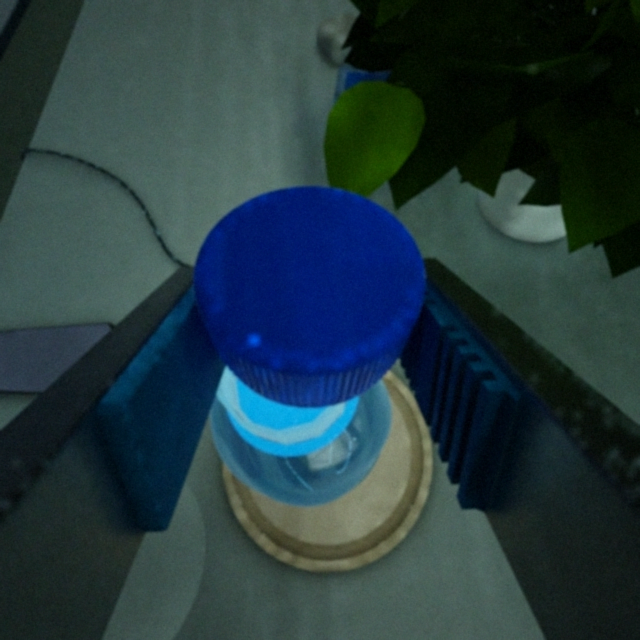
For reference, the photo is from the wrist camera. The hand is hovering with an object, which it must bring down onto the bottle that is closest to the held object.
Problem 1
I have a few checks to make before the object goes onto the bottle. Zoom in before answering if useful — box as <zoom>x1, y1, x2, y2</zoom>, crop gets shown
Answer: <zoom>160, 180, 520, 540</zoom>
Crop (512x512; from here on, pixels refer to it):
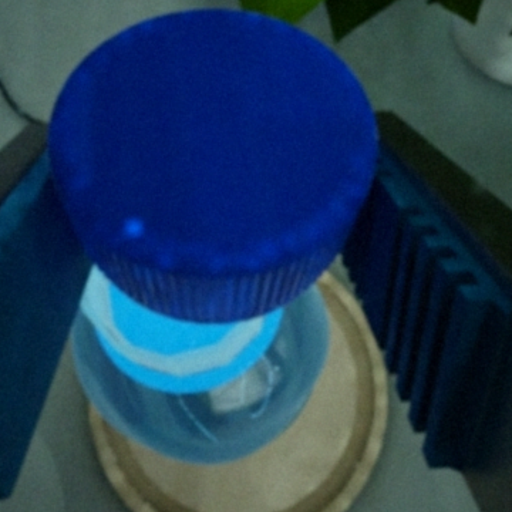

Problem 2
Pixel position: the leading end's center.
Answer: (213, 198)

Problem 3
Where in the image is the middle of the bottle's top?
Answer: (174, 260)

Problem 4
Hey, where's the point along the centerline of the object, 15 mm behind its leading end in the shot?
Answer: (213, 141)

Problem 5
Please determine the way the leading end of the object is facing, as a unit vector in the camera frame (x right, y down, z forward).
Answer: [-0.02, 0.50, 0.87]

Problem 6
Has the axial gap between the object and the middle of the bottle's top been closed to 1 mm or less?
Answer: No

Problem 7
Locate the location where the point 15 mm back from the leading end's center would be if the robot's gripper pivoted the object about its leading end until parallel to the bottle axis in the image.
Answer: (205, 149)

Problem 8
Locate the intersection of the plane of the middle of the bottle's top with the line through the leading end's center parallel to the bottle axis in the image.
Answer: (219, 234)

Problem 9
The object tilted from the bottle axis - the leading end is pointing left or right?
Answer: Left

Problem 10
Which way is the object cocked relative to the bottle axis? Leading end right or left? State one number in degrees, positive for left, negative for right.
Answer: 5

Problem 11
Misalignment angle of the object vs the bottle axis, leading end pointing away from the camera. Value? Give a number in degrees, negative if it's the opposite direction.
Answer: -3

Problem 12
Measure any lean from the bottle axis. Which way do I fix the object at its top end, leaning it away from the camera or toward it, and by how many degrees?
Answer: Toward the camera, 3°

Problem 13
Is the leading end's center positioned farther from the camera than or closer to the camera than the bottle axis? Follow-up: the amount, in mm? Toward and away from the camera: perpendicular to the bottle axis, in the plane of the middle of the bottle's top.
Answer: 2.4 mm farther

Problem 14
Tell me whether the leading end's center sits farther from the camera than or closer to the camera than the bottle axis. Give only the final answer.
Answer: Farther

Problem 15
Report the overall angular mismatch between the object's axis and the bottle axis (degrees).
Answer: 6
